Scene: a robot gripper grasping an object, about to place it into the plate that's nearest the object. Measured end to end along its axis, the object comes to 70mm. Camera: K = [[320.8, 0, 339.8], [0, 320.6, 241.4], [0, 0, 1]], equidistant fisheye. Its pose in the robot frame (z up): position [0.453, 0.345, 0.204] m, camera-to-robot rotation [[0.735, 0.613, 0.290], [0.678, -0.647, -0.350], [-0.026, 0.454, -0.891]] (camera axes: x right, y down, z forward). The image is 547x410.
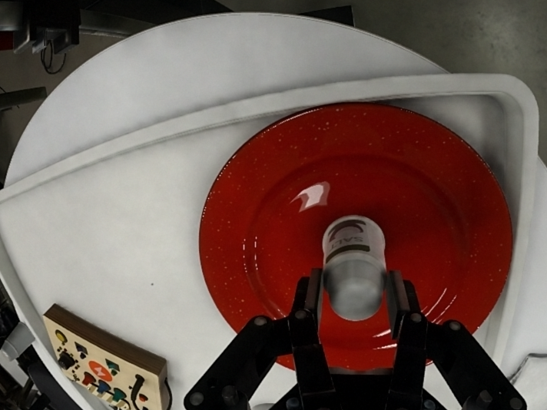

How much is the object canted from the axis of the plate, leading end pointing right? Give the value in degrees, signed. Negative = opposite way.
-1
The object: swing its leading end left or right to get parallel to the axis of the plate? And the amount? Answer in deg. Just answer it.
right, 1 degree
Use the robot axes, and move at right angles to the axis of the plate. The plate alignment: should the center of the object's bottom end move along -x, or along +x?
+x
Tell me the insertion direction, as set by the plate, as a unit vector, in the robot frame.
[0.00, 0.00, -1.00]
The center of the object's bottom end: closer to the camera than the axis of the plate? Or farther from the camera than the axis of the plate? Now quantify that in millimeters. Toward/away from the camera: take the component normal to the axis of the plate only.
closer, 26.1 mm
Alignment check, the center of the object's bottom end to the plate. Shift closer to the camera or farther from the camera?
farther
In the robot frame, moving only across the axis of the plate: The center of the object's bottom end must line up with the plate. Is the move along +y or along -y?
-y
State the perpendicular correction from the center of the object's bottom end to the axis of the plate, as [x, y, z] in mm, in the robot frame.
[19.0, -17.9, 0.0]
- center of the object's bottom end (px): (353,243)
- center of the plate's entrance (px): (355,267)
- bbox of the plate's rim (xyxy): [230, 139, 479, 354]
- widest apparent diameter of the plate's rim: 249 px
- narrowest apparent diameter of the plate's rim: 215 px
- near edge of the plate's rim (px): (351,136)
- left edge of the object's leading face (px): (322,244)
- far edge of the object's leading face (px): (354,270)
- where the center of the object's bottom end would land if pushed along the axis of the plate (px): (353,237)
